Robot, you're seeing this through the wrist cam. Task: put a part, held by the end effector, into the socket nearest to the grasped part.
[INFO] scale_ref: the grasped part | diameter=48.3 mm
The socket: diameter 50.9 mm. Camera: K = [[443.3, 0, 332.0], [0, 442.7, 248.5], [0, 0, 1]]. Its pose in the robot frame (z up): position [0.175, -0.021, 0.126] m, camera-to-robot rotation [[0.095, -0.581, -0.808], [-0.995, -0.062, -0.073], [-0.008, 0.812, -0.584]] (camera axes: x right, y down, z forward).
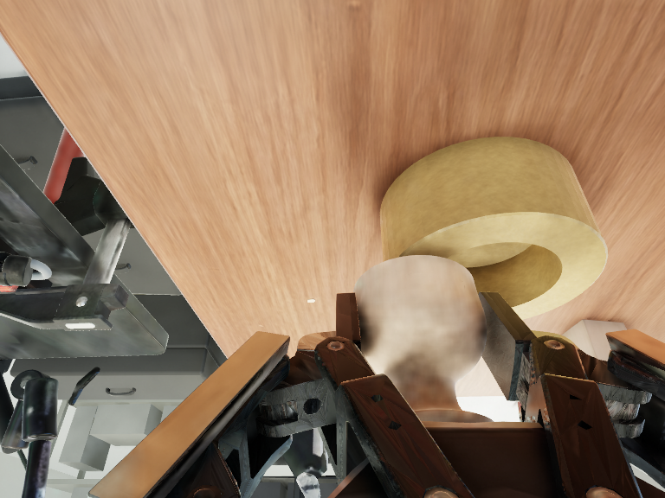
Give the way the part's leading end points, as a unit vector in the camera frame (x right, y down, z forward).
[0.01, -0.78, 0.63]
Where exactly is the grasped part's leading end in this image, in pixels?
(412,290)
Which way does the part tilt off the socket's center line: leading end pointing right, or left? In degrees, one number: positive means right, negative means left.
-1
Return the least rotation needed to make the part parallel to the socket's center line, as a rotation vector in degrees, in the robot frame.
[1, -3, 0]
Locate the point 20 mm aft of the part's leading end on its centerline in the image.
(418,337)
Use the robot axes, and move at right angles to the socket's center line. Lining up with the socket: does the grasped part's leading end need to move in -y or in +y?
-y
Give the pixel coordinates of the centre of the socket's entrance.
(490,281)
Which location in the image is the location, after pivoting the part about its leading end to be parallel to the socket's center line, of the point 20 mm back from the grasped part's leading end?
(418,338)
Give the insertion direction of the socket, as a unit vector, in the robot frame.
[0.00, 0.00, -1.00]
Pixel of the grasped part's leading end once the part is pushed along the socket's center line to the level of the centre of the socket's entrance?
(412,285)
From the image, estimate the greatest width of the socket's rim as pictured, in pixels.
140
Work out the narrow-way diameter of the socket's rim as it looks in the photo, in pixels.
67
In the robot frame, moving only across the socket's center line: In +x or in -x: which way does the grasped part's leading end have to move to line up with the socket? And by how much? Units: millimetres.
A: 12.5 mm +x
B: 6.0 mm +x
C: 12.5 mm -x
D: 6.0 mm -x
B
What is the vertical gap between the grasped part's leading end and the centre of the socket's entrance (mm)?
2.5
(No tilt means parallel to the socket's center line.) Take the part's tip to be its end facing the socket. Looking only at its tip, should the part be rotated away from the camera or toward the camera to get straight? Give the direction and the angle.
Toward the camera, 3°
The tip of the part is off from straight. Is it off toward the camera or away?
away
